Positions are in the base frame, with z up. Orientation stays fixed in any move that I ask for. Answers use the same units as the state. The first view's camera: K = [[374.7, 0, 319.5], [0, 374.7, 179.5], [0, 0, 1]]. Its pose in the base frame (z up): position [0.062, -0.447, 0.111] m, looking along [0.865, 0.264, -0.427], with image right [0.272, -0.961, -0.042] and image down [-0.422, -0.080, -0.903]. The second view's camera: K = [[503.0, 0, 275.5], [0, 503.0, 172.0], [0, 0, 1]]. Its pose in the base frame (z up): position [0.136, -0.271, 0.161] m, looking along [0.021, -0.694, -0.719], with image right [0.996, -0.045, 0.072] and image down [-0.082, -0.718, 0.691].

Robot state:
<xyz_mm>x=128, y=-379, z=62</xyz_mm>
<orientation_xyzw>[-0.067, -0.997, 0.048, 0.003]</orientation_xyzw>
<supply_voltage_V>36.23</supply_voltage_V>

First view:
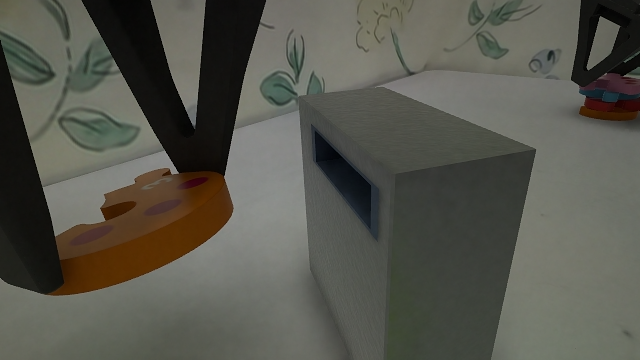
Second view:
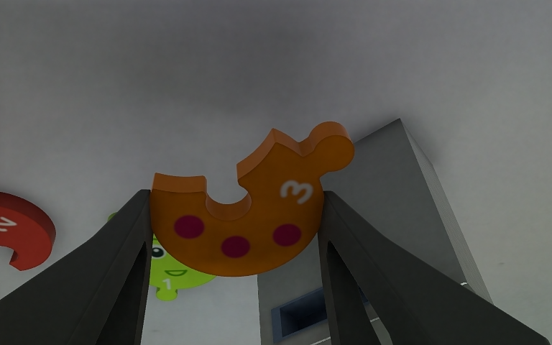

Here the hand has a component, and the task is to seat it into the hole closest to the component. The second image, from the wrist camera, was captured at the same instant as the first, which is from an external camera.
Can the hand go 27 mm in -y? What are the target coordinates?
x=128, y=-406, z=62
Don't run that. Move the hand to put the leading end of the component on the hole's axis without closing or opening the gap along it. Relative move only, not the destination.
x=1, y=0, z=1
